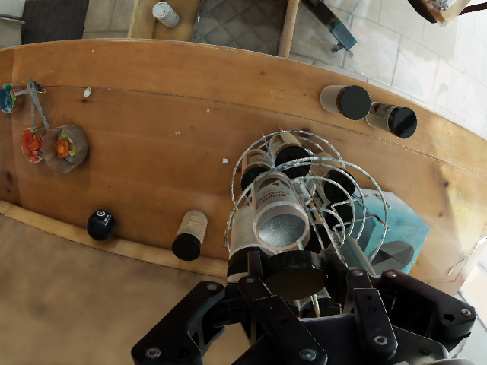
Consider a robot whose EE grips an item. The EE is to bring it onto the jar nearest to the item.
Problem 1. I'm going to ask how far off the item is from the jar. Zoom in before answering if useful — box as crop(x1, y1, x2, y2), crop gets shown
crop(220, 190, 350, 320)
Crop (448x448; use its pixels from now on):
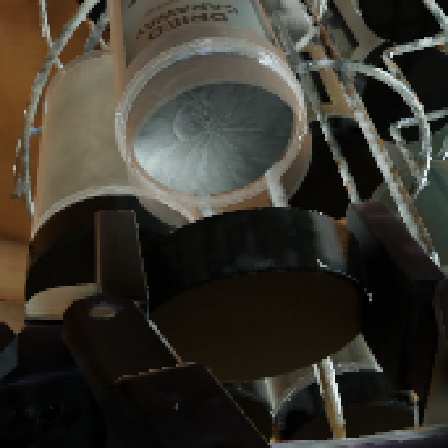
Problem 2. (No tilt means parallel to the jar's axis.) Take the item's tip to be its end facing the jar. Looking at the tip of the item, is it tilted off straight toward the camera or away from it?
Toward
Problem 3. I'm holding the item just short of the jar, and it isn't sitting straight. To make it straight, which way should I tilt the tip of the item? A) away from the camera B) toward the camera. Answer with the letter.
A
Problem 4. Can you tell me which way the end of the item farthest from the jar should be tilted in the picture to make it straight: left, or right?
Right
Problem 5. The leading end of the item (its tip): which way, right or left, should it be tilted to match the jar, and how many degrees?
Left, 3°
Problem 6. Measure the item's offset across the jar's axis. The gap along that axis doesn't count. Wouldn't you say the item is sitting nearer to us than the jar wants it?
No
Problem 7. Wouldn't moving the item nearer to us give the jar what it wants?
Yes
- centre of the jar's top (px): [220, 160]
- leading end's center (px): [246, 275]
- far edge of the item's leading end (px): [259, 327]
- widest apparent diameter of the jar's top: 189 px
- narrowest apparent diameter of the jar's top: 152 px
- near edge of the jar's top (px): [201, 80]
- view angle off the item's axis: 59°
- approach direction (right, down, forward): [0.01, -0.37, 0.93]
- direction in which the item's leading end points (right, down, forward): [-0.01, -0.61, 0.79]
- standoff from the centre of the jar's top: 29 mm
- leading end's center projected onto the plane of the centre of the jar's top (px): [225, 186]
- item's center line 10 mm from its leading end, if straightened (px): [254, 311]
